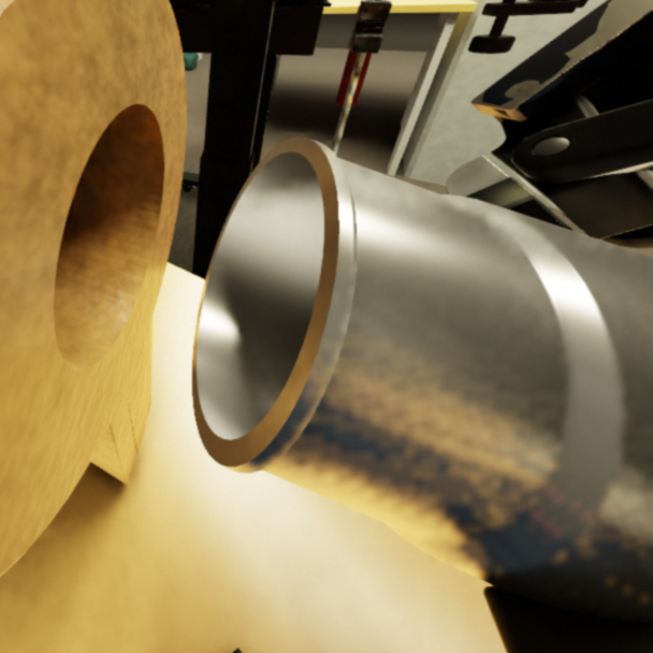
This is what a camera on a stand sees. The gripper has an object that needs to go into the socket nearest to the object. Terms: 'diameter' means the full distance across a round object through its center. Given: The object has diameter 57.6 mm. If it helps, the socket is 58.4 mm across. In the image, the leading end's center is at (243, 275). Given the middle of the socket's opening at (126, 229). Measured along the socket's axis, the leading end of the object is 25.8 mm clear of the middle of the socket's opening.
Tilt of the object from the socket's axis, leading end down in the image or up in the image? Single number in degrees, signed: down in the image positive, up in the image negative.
-6

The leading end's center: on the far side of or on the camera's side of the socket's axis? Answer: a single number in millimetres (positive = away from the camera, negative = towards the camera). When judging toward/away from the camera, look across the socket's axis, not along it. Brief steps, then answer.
Leading end at (243, 275), socket at (126, 229)
Gap along the axis ≈ 25.8 mm
Pushed straight in, it lands at (123, 240)
Its miss has a component of 0.6 px towards the camera
Scale that way ≈ 1.39 px/mm
Offset = 0.6 / 1.39 = 0.4 mm
=> -0.4

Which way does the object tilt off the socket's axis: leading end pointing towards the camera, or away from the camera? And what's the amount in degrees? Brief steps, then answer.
If it were straight, the object would be seen about 91° from end-on
It's seen about 108° from end-on
Its tail end leans 108 - 91 = 17° away from the camera, so its leading end points towards the camera
=> 17° towards

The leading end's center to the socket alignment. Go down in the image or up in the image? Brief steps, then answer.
Leading end at (243, 275), socket at (126, 229)
Gap along the axis ≈ 25.8 mm
Pushed straight in, it lands at (123, 240)
Its miss has a component of 11.6 px down in the image
Scale that way ≈ 4.42 px/mm
Offset = 11.6 / 4.42 = 2.6 mm
=> Up

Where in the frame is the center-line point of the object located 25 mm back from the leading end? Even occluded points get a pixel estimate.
(380, 330)

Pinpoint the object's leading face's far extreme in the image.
(210, 260)

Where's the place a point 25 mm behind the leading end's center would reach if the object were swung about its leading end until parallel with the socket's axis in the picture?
(408, 323)

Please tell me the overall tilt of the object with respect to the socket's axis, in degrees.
18

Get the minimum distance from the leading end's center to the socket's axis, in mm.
2.7
